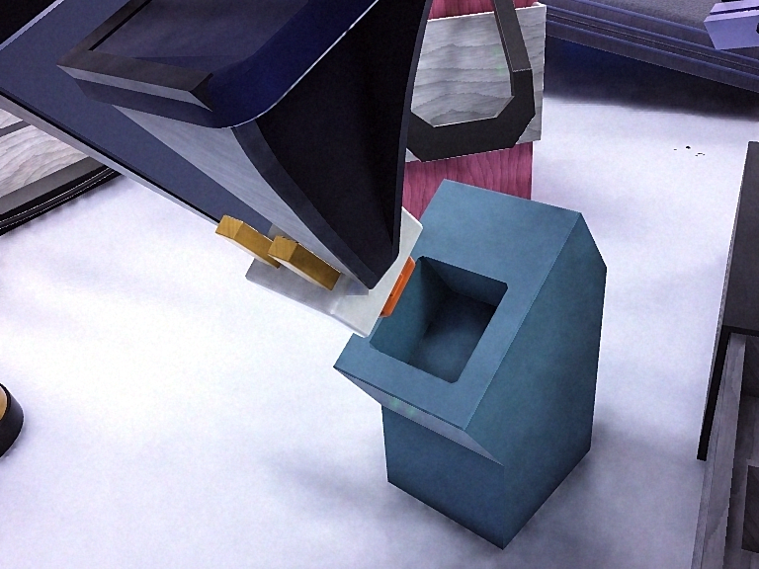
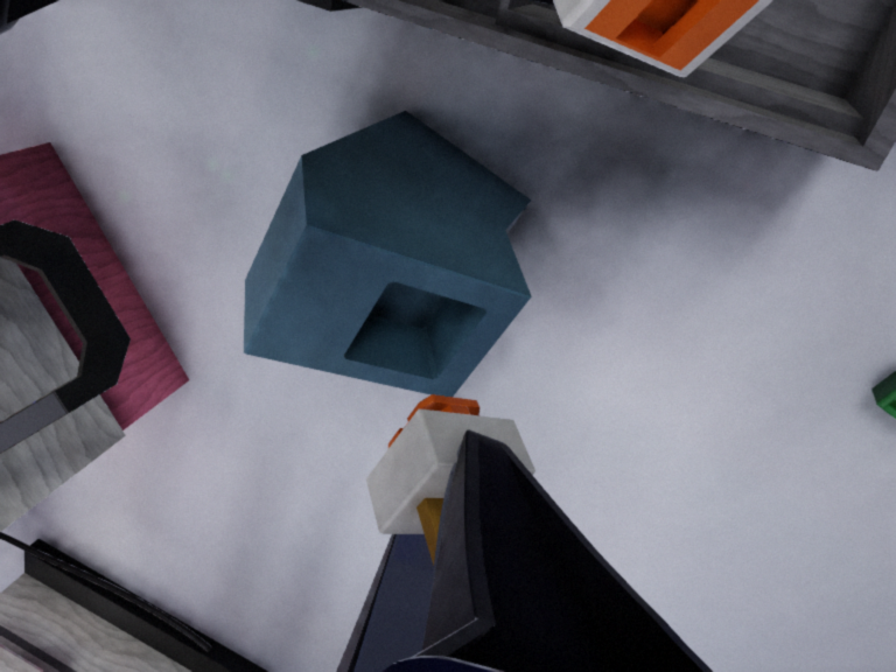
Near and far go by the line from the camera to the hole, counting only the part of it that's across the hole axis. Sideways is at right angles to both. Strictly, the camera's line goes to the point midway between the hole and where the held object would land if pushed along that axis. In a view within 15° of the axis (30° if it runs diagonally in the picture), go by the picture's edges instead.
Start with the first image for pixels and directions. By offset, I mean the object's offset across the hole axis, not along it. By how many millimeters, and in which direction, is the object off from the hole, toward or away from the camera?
4 mm away from the camera
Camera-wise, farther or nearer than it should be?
Farther
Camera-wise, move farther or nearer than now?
Nearer
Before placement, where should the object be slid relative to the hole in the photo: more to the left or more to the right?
It should be slid more to the right.
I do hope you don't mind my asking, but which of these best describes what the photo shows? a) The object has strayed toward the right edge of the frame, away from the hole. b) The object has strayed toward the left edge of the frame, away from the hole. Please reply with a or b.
b
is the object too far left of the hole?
yes
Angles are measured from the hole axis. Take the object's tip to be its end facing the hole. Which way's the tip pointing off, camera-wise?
Away from the camera.
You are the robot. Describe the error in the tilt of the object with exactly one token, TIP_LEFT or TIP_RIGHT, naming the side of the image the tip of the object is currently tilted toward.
TIP_RIGHT
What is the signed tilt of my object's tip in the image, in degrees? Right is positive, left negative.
5.8°
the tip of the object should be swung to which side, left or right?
left
